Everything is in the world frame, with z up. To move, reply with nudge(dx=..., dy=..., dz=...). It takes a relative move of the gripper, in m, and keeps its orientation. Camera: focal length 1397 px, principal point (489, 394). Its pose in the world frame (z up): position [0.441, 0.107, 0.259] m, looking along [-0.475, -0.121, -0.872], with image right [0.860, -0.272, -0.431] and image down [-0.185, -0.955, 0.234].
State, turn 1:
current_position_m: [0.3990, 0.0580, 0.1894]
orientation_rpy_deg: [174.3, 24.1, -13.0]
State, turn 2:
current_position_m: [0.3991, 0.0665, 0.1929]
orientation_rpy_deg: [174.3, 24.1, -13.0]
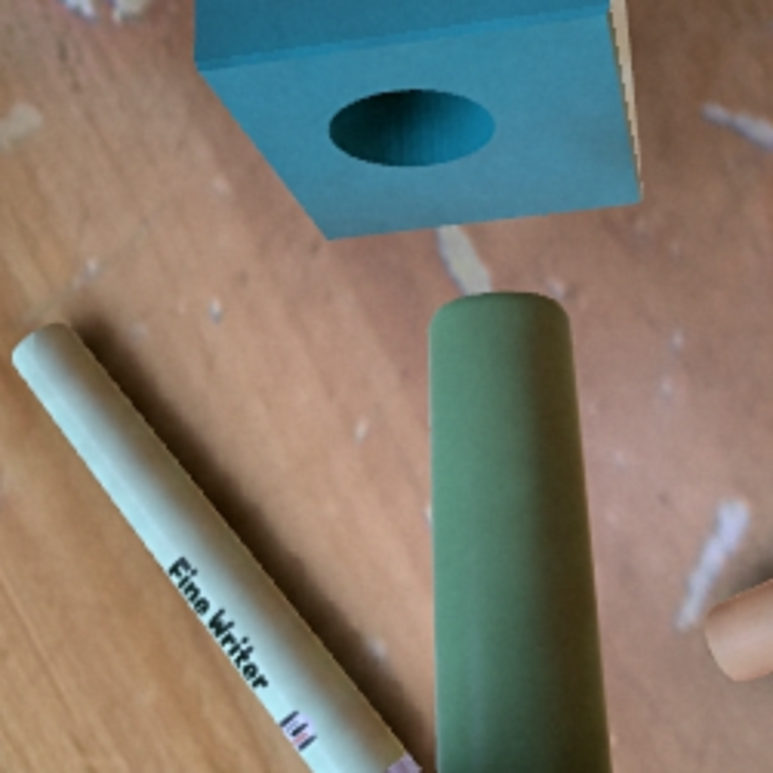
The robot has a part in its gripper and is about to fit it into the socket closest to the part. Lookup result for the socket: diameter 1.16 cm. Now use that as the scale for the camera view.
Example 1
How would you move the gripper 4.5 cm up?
nudge(dx=0.0000, dy=0.0000, dz=0.0450)
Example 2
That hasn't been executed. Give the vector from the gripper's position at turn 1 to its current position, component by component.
[0.0001, 0.0085, 0.0035]
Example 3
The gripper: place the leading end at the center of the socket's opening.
nudge(dx=-0.0056, dy=0.0133, dz=-0.0056)
